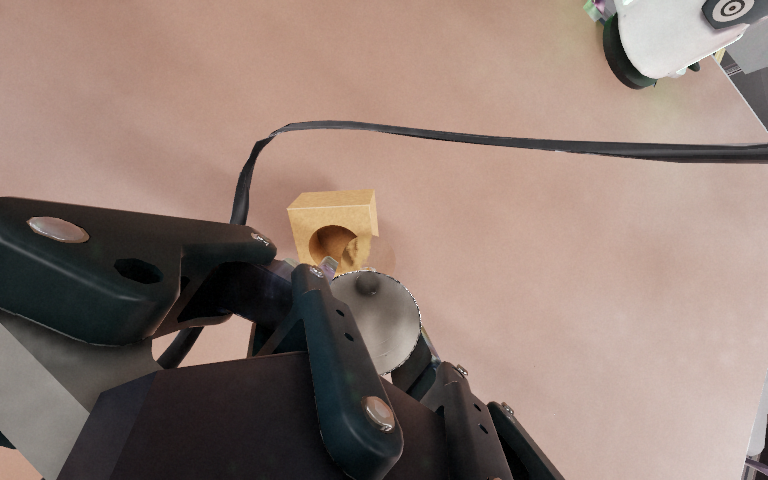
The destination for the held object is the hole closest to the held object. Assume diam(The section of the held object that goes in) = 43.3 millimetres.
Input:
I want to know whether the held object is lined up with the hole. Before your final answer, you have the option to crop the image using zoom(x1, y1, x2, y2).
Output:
zoom(220, 160, 540, 480)
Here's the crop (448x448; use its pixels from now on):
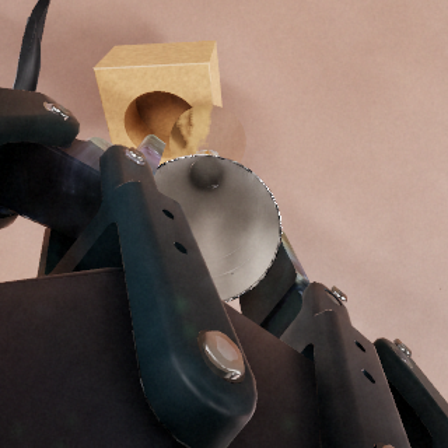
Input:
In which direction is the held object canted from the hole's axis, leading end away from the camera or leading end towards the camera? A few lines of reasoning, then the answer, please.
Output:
Leading end at [207, 142]
50 mm back along its center line: [206, 167]
If it were straight, that would be at [196, 199]
The difference has a component of 29.1 px towards the camera
At about 1.77 px/mm, that's 29.1 / 1.77 = 16.4 mm
Its rear end leans asin(16.4 / 50) = 19° that way, so its leading end points away from the camera
=> away
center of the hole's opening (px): [161, 125]
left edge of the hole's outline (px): [124, 114]
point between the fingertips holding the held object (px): [200, 201]
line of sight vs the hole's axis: 32 degrees
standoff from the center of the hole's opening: 8.9 mm
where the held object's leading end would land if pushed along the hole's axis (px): [209, 134]
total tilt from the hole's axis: 19 degrees
